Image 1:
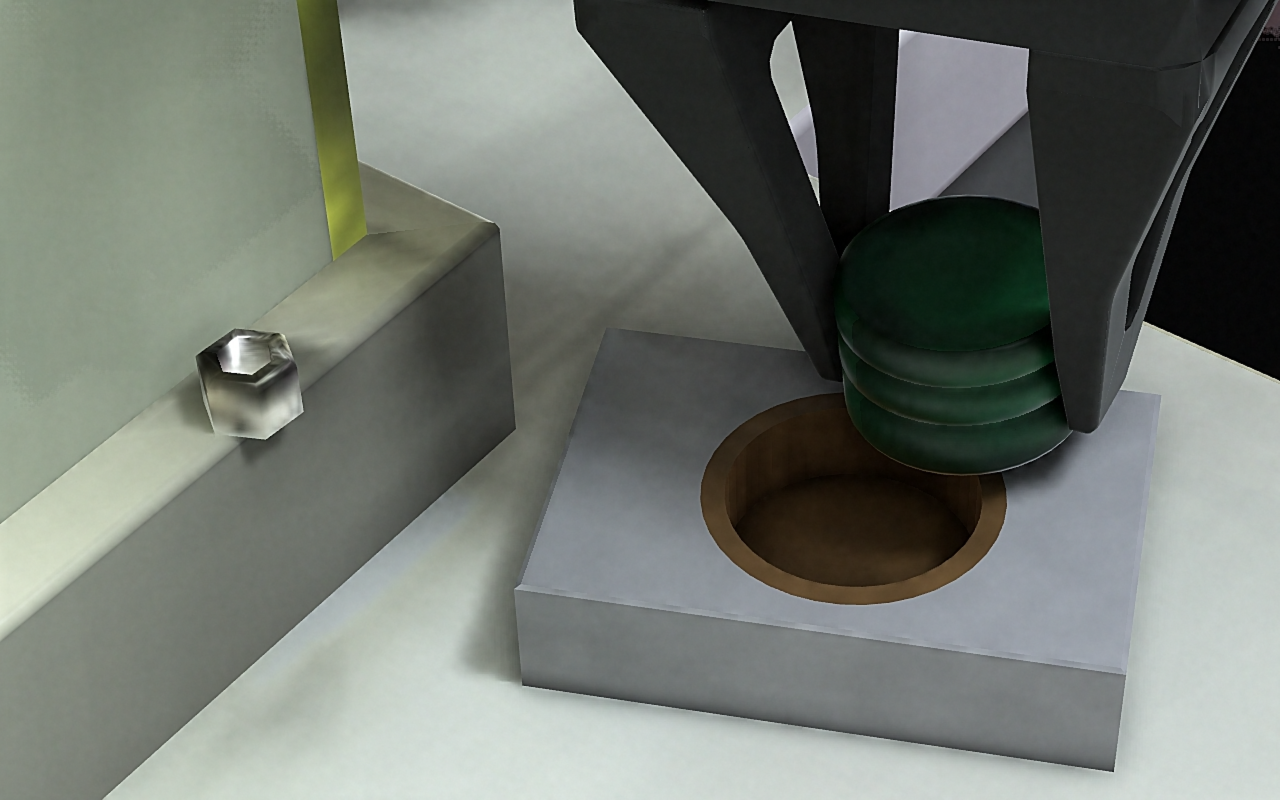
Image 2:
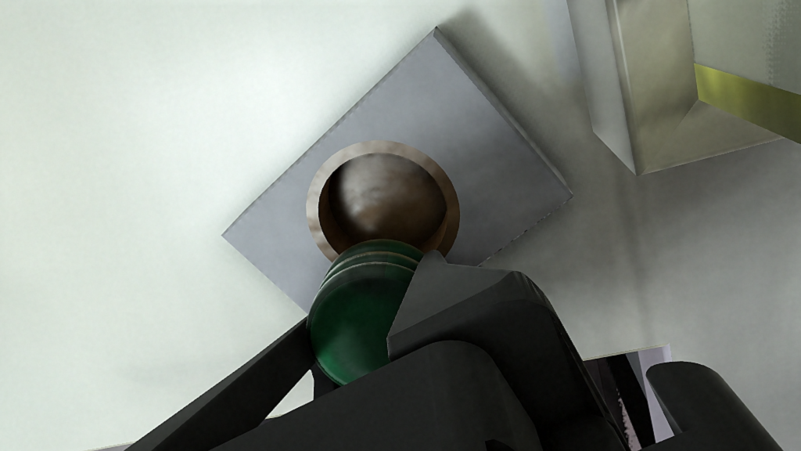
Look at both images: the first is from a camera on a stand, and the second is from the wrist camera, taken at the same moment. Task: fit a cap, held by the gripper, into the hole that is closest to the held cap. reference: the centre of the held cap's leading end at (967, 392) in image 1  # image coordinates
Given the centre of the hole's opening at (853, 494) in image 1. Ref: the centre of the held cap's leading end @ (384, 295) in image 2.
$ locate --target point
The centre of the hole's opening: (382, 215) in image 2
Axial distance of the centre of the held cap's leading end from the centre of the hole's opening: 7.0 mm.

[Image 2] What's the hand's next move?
Swing the cap's rear end 5 degrees to the far side, pivoting on its leading end. Shift the cap 6 mm left and 20 mm to the near side. Then guide it straight in.
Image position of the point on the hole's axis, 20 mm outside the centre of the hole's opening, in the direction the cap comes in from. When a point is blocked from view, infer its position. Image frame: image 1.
(856, 387)
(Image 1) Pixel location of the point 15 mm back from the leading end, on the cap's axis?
(963, 312)
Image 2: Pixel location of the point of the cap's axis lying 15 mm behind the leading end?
(379, 322)
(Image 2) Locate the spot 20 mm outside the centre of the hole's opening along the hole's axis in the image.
(372, 248)
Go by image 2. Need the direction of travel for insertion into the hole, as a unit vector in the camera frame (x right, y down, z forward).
[0.09, -0.41, 0.91]
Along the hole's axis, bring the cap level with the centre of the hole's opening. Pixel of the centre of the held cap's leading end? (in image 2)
(387, 282)
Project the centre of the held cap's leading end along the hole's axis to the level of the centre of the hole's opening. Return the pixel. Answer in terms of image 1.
(965, 429)
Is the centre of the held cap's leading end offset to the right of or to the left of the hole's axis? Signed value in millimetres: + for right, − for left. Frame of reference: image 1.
15
